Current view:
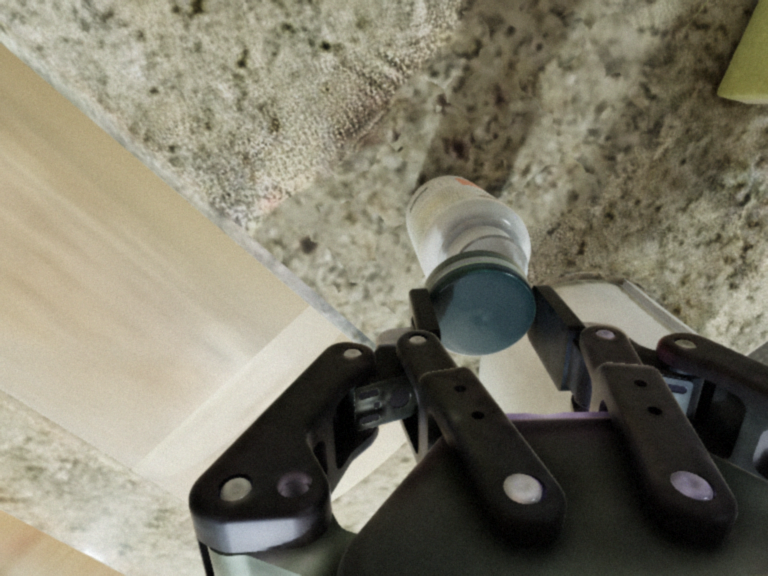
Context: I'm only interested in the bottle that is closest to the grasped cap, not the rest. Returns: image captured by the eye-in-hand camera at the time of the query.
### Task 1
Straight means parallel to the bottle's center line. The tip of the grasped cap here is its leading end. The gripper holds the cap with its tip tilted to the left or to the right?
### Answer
The tip is tilted to the right.

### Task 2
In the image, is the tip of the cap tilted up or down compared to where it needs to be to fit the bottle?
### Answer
up

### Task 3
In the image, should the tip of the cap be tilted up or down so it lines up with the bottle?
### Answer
down

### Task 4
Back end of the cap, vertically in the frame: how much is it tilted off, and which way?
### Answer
12°, down

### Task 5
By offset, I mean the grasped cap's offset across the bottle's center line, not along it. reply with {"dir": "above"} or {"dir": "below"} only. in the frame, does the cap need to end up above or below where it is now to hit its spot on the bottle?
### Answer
{"dir": "above"}

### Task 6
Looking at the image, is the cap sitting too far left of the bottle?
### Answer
Yes

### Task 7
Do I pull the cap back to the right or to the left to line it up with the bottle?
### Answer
right

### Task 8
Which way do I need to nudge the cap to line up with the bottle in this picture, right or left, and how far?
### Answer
Right, 9.5 mm
